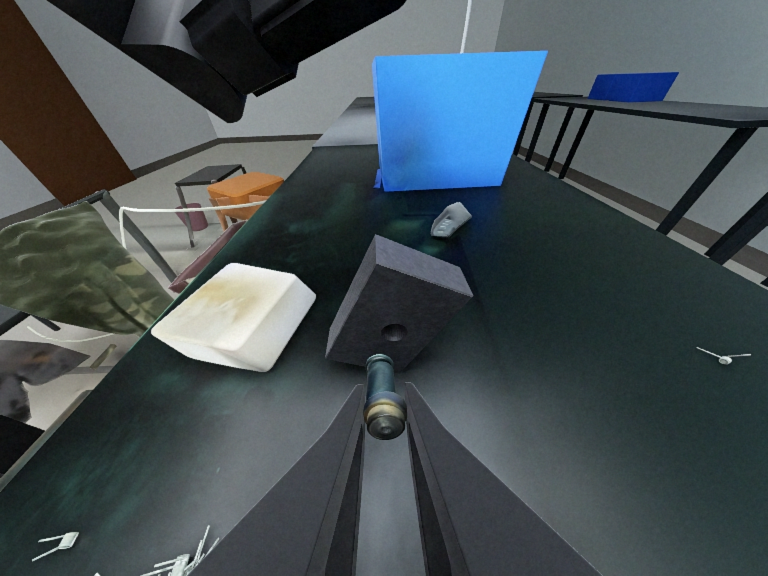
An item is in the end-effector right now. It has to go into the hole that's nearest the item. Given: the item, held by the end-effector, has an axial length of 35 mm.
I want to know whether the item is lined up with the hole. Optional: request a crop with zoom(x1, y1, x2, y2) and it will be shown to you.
zoom(320, 290, 510, 480)
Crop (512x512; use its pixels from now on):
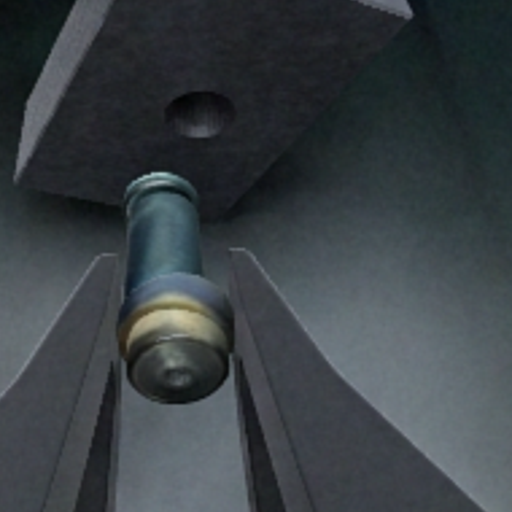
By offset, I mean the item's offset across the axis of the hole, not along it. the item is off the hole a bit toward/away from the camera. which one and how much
toward, 3 mm
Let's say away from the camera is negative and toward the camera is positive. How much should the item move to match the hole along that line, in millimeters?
-3 mm
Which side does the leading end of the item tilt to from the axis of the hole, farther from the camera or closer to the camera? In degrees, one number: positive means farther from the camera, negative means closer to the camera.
+16
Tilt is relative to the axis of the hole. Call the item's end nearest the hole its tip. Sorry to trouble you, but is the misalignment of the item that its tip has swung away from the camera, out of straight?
Yes
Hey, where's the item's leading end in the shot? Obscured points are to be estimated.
(160, 201)
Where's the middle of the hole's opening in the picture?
(200, 115)
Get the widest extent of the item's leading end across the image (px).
75 px
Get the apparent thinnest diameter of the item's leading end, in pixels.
58 px
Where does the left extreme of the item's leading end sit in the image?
(123, 203)
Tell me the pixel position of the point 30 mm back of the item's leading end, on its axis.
(164, 346)
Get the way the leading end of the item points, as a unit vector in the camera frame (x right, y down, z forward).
[-0.04, -0.42, 0.91]
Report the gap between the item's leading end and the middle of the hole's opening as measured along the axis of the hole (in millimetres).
22 mm
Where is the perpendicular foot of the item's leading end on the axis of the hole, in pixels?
(209, 207)
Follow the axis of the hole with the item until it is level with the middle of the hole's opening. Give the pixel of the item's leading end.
(157, 108)
